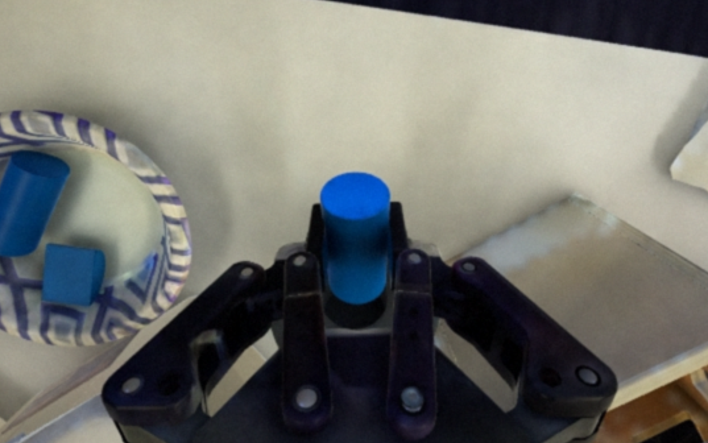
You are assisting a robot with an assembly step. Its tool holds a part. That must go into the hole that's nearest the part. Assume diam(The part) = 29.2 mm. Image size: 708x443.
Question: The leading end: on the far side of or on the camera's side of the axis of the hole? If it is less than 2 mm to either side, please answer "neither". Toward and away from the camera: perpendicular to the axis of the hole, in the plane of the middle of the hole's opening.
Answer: Far side
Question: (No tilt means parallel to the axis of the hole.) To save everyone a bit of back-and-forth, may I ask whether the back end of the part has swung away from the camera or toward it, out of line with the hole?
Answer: Away
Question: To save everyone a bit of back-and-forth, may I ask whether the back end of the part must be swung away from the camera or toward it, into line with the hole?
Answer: Toward
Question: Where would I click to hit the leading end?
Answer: (357, 279)
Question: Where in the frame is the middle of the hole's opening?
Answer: (354, 296)
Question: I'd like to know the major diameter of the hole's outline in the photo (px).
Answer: 67 px
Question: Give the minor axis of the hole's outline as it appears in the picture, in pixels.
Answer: 62 px
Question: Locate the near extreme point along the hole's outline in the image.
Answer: (354, 329)
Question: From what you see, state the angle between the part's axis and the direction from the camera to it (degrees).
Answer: 35 deg
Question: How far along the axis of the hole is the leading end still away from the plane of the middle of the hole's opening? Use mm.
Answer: 11.3 mm
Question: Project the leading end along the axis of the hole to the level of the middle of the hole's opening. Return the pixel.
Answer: (357, 289)
